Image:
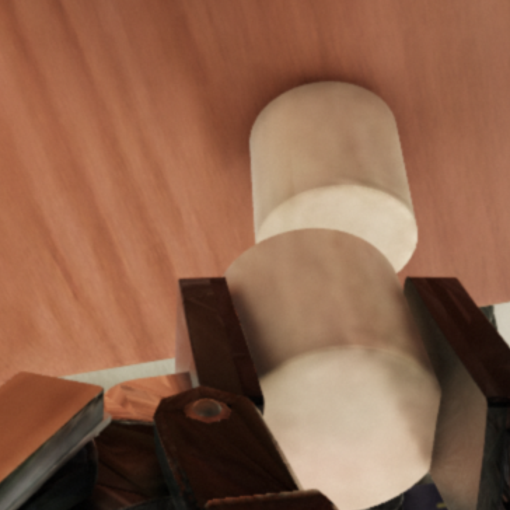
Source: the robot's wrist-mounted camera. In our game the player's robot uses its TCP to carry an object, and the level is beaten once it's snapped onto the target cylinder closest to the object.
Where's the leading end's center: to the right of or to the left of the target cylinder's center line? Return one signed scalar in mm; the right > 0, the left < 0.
-6.2
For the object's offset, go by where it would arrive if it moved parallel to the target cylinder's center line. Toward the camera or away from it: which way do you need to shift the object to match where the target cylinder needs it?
Away
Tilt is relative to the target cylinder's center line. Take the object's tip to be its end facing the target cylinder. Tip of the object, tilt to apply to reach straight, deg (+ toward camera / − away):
13°
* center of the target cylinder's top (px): (335, 244)
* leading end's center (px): (305, 306)
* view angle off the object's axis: 36°
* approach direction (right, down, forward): [0.07, -0.68, 0.73]
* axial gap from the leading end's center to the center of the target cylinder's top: 29.3 mm
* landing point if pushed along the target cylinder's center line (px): (290, 178)
